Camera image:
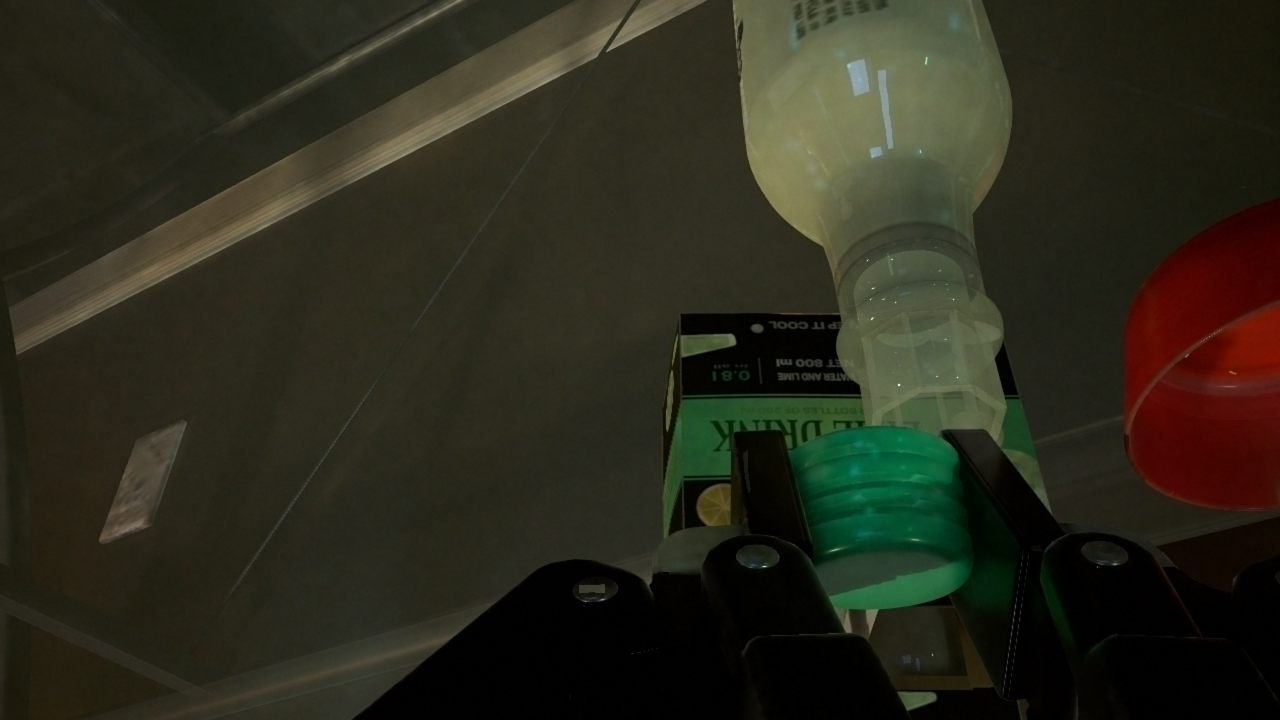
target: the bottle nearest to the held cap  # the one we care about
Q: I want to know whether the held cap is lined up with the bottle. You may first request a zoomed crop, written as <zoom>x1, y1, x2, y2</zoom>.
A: <zoom>650, 210, 1160, 720</zoom>
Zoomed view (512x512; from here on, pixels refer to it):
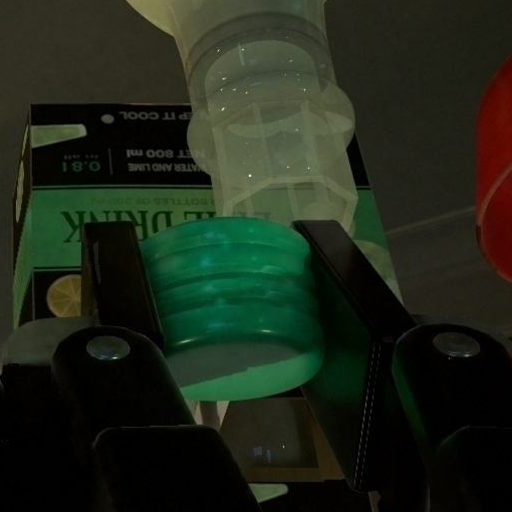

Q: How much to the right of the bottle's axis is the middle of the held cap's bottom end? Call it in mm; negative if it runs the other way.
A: -11

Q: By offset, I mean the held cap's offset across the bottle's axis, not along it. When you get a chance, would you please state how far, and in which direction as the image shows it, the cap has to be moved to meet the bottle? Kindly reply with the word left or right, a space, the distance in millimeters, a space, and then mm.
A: right 11 mm

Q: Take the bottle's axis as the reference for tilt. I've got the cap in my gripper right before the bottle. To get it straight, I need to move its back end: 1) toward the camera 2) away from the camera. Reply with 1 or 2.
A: 1

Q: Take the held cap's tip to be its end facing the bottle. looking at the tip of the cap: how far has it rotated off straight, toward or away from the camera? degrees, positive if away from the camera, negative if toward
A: -8°

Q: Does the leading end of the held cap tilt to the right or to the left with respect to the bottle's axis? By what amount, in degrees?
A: 2 deg right

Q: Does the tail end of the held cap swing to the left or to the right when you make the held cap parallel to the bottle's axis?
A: Right

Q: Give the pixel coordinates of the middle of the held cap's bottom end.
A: (217, 255)

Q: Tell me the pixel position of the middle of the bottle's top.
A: (287, 217)

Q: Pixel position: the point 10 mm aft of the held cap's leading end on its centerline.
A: (225, 321)

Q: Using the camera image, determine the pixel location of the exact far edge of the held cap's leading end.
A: (226, 291)

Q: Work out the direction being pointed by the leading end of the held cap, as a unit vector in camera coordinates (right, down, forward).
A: [0.01, -0.85, 0.52]

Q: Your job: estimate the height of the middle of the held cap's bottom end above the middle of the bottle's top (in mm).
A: 6

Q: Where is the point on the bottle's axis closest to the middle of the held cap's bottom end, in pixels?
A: (294, 253)

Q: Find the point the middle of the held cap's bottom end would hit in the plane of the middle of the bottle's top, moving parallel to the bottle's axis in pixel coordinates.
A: (212, 219)

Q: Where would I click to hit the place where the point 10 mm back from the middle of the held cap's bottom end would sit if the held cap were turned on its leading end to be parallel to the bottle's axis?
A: (226, 316)
